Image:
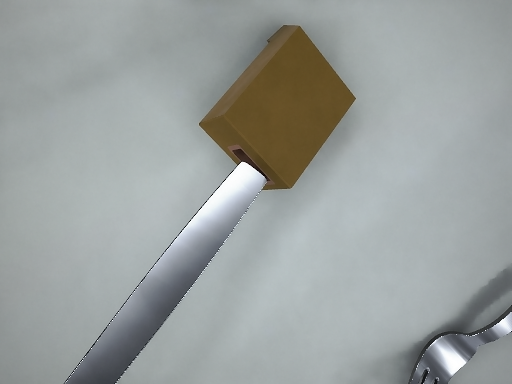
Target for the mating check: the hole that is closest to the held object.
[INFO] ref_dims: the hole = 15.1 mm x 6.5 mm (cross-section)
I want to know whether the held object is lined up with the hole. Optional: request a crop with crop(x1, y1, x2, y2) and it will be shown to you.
crop(130, 90, 350, 310)
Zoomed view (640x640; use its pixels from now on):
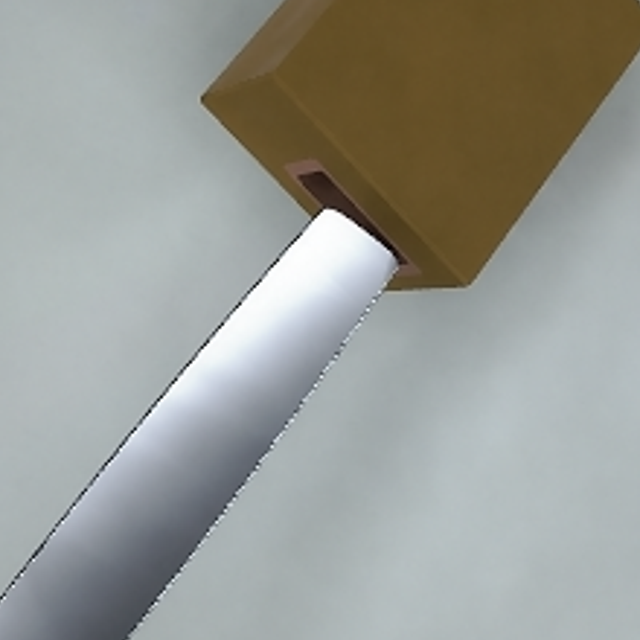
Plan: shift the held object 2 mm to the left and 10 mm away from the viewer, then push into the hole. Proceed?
Not yet. Turn the held object 23° clockwise, as seen from its rear end. Then make that move, and push it straight in.
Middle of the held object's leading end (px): [361, 236]
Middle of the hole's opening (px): [352, 219]
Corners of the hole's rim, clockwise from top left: [293, 175], [322, 170], [410, 263], [380, 266]
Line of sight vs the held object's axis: 67°
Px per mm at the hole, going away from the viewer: 3.5
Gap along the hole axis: 5 mm
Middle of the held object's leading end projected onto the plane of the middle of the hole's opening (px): [389, 200]
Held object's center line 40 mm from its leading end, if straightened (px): [122, 546]
